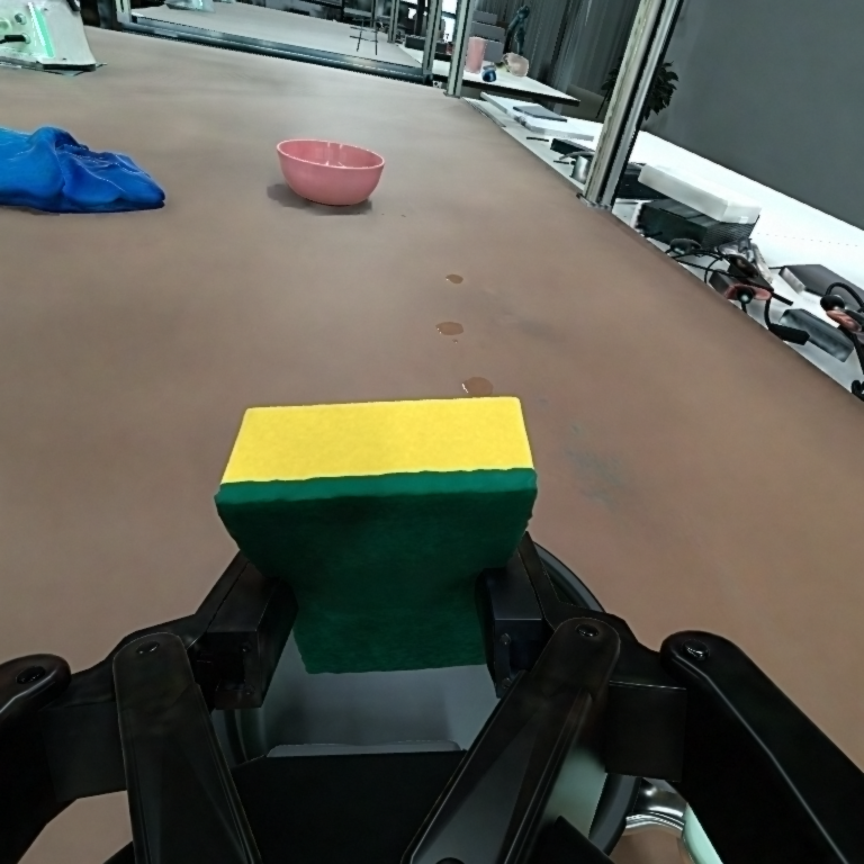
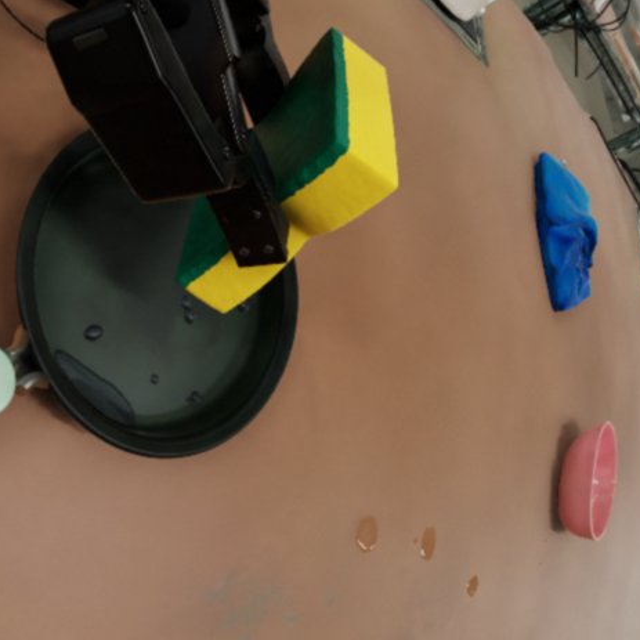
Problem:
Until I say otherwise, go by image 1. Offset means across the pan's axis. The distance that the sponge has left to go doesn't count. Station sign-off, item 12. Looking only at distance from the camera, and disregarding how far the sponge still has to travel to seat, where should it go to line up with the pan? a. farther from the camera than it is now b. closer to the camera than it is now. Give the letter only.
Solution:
a
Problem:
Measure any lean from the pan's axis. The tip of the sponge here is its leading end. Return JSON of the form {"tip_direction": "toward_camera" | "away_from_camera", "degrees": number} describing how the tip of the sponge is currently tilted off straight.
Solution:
{"tip_direction": "away_from_camera", "degrees": 12}
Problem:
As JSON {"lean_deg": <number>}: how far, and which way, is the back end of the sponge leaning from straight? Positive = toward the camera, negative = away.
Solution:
{"lean_deg": 12}
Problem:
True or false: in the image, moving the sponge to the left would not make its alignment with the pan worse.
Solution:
False
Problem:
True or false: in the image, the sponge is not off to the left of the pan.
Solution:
False
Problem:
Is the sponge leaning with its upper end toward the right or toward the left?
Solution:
Its upper end is leaning toward the left.
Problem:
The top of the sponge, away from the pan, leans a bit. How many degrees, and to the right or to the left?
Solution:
8° to the left
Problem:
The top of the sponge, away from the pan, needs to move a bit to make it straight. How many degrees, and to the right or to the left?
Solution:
8° to the right
